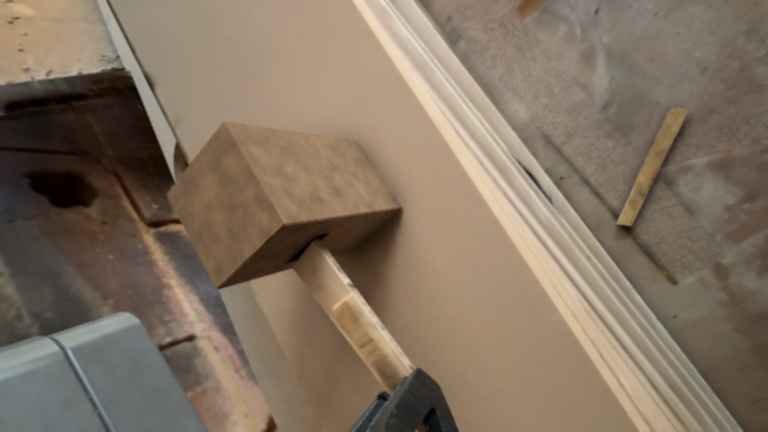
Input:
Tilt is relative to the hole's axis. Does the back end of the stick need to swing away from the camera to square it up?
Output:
No
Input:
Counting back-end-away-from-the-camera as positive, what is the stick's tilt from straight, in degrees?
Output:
2 degrees
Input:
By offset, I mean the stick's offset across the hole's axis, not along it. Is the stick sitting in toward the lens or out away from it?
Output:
in
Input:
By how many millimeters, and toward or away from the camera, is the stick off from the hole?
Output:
6.1 mm toward the camera.
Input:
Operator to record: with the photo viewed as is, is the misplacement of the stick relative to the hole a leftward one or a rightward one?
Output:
Leftward
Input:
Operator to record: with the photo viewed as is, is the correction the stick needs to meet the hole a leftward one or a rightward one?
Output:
Rightward
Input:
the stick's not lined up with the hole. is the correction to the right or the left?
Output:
to the right
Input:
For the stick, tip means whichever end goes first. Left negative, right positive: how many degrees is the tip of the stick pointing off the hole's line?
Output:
-7°
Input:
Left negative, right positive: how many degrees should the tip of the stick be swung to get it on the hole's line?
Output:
7°
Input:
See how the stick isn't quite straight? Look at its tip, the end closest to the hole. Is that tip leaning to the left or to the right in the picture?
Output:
Left
